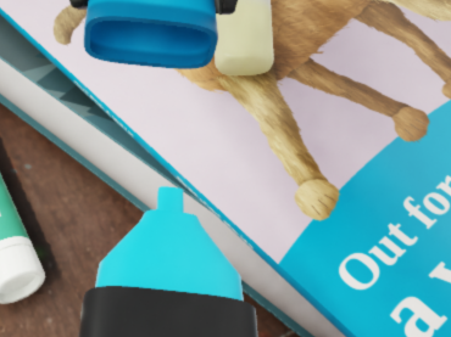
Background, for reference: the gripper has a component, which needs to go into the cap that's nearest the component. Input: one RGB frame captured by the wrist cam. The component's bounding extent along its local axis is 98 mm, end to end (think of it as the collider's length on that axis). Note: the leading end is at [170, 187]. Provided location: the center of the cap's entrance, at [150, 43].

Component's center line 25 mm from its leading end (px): [167, 310]
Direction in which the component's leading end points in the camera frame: [0.03, -0.70, 0.71]
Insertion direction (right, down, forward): [0.01, -0.78, 0.62]
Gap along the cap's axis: 29.4 mm
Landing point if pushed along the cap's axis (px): [170, 69]
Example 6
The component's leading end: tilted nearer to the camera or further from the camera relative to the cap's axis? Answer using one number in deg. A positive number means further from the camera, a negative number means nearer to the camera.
7
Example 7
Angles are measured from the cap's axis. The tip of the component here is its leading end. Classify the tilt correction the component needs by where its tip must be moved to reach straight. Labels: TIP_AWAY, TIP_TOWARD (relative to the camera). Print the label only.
TIP_TOWARD
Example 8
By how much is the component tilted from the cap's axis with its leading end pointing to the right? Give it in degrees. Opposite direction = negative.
1
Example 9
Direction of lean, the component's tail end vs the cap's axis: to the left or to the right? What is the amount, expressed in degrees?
Left, 1°
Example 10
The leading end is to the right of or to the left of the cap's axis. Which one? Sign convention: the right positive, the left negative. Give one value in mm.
4.2
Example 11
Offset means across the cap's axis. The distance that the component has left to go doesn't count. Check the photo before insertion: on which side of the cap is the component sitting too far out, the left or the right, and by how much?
The right, 4.2 mm
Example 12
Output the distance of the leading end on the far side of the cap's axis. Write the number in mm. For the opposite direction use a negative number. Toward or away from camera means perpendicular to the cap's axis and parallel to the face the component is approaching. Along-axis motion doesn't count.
7.7
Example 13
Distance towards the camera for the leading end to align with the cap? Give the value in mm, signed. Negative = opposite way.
7.7
